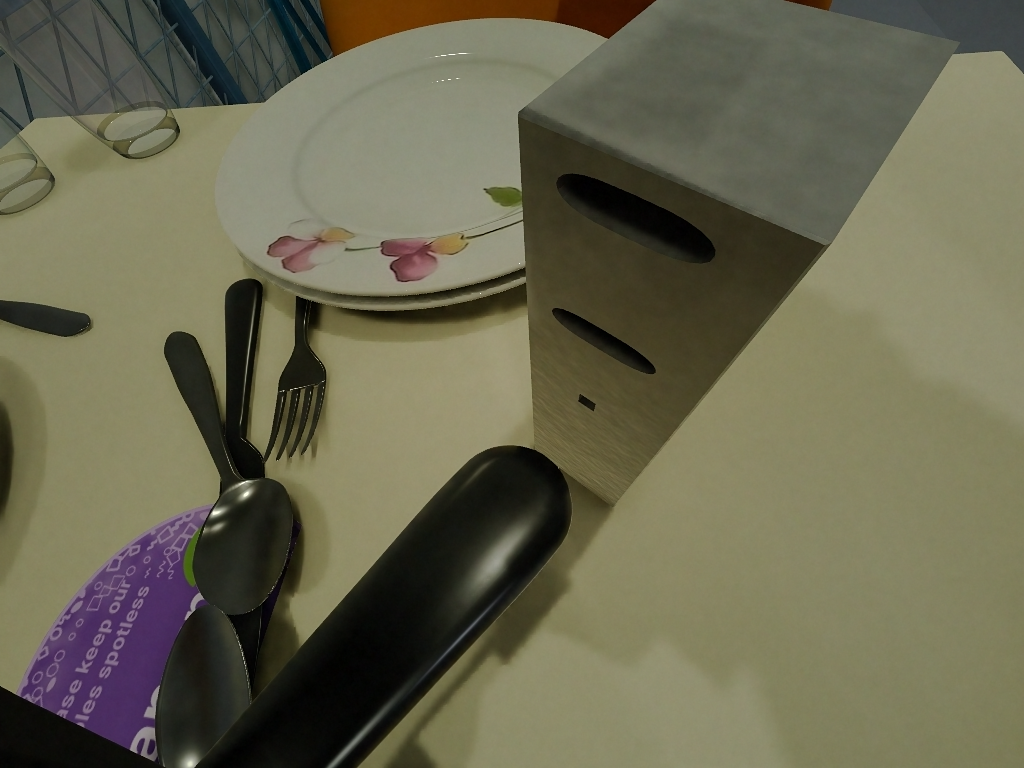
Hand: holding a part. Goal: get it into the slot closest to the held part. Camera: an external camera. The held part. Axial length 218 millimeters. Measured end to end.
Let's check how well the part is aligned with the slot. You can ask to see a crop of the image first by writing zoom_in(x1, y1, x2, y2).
zoom_in(260, 228, 800, 768)
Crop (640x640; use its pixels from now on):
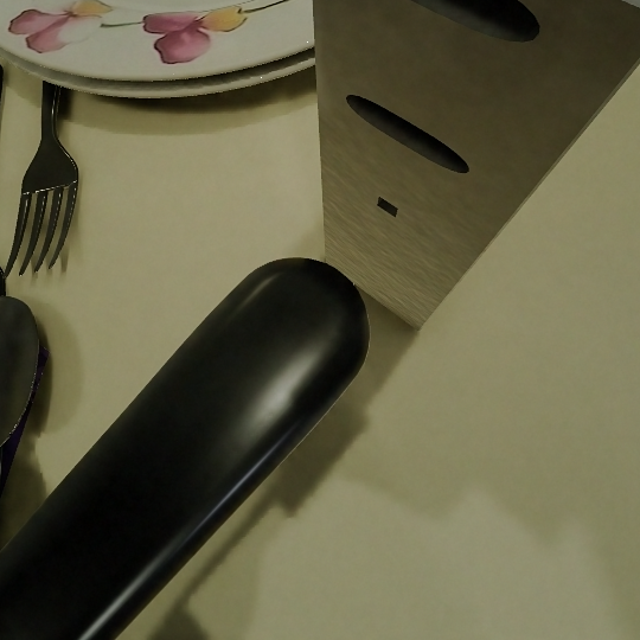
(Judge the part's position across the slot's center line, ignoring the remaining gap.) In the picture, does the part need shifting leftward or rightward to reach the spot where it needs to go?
It needs shifting leftward.
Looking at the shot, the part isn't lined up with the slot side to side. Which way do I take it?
Left
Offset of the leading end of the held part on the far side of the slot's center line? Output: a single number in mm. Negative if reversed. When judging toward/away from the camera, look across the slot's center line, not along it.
2.9
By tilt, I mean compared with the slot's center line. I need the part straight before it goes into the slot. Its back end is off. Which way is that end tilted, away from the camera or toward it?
Toward the camera.
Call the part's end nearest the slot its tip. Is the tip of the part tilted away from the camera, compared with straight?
Yes
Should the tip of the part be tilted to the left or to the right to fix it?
The tip should be tilted to the left.
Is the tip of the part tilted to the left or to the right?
The tip is tilted to the right.
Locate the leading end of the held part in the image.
(341, 273)
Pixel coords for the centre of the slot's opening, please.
(404, 133)
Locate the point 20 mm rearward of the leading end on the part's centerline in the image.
(250, 379)
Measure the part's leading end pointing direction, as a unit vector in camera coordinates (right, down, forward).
[0.65, -0.64, 0.41]
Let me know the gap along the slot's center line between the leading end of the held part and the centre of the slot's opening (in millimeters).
24.0 mm
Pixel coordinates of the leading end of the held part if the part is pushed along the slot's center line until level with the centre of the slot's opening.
(428, 162)
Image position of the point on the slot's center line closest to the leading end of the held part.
(313, 243)
